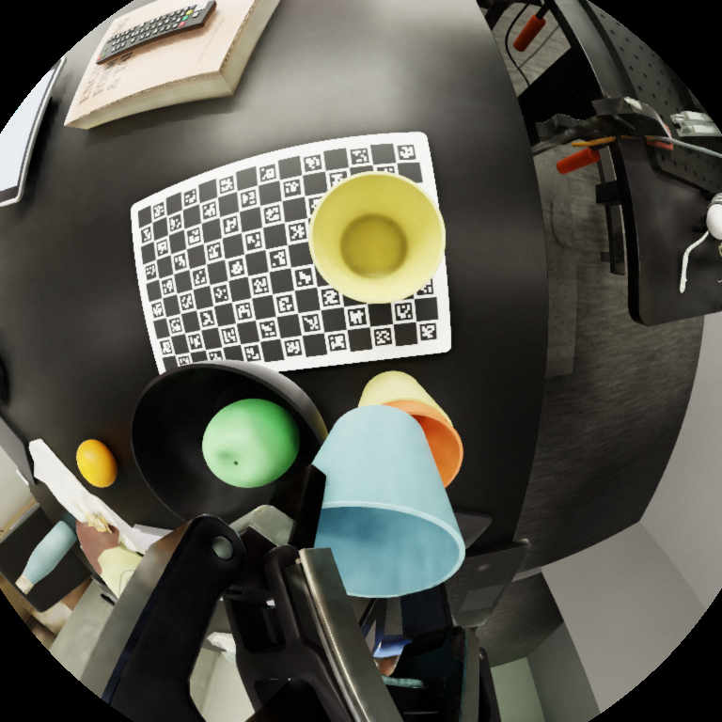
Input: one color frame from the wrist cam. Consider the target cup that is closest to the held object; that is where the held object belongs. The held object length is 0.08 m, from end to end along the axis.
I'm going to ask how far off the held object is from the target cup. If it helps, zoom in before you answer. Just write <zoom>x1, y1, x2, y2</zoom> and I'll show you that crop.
<zoom>220, 280, 560, 620</zoom>
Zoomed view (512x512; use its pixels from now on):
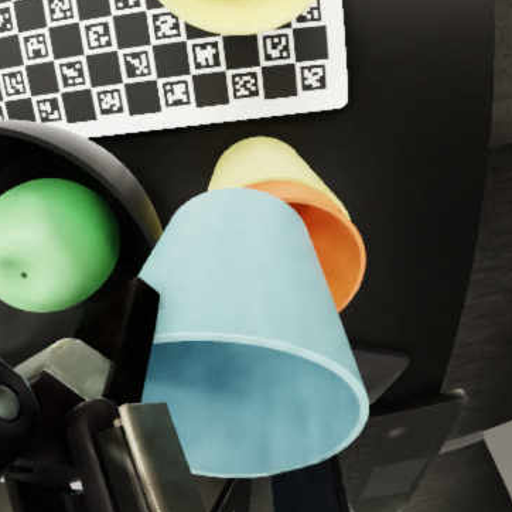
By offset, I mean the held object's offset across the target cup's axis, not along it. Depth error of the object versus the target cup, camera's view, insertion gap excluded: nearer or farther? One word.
nearer
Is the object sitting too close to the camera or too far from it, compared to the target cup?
Too close
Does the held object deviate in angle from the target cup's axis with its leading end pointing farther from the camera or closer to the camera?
Closer
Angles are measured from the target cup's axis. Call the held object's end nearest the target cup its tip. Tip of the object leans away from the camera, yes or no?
No
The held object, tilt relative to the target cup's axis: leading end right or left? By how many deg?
Right, 6°
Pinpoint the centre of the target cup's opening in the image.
(279, 276)
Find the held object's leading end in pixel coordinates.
(237, 247)
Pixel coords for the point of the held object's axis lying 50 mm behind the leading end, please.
(228, 342)
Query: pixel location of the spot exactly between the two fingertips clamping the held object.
(223, 359)
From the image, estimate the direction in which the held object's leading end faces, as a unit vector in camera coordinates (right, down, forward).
[0.10, -0.37, 0.93]
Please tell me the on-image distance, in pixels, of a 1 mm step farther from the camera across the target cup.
1.8
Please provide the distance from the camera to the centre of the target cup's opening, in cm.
19.6 cm
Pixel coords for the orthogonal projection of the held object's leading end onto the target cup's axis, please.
(280, 283)
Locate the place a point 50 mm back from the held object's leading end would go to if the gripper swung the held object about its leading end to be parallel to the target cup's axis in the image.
(243, 336)
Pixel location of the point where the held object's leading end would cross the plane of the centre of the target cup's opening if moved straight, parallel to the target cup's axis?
(236, 240)
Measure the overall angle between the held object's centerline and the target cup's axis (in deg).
6°
